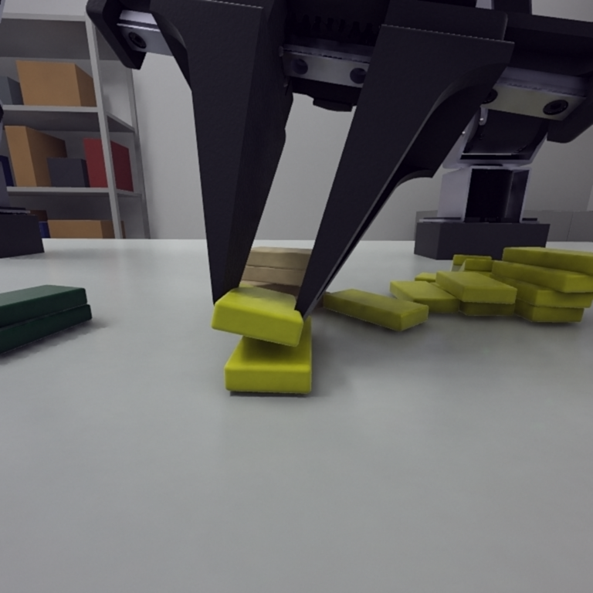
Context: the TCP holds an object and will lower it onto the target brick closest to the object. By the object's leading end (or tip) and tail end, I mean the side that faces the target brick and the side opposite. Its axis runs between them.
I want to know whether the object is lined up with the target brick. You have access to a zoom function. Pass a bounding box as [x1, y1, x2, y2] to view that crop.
[100, 210, 350, 460]
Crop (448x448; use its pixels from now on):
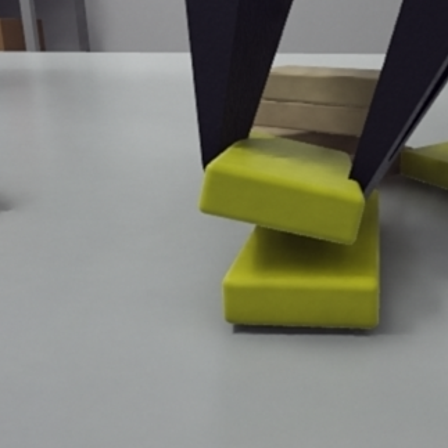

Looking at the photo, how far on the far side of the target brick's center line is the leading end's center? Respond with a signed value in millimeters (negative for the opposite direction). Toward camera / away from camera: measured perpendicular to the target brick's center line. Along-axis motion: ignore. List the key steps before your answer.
Leading end at x=285, y=195, target brick at x=314, y=223
Gap along the axis ≈ 4.6 mm
Pushed straight on, it lands at x=286, y=221
Its miss has a component of 3.0 px further from the camera
Scale that way ≈ 2.14 px/mm
Offset = 3.0 / 2.14 = 1.4 mm
So: 1.4

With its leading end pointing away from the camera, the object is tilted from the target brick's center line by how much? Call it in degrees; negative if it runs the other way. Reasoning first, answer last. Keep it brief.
If it were straight, the object would be seen about 71° from end-on
It's seen about 77° from end-on
Its tail end leans 77 - 71 = 6° further from the camera, so its leading end points nearer to the camera
So: -6

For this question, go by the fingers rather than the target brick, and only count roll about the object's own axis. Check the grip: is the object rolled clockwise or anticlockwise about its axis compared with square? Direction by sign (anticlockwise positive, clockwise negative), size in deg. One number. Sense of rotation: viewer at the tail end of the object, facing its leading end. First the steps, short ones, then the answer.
Across its leading end, its midline runs from x=223, y=182 to x=346, y=209
Square in the fingers, that would run from x=227, y=179 to x=346, y=212
So it's rolled about 12° anticlockwise
So: 12

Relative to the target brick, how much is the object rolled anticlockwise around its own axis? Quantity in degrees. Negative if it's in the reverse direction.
7

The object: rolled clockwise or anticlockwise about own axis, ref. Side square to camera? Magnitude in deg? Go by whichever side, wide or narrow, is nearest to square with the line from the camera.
1 degree clockwise

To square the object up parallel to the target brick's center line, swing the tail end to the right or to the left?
Left

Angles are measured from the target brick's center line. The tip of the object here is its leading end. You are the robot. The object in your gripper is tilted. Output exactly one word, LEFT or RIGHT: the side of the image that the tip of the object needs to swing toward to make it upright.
RIGHT
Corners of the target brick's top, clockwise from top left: x=276, y=185, x=381, y=188, x=375, y=284, x=213, y=277
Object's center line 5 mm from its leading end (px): x=292, y=167
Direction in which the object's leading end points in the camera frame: [-0.24, 0.96, 0.13]
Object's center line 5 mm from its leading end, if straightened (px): x=285, y=167
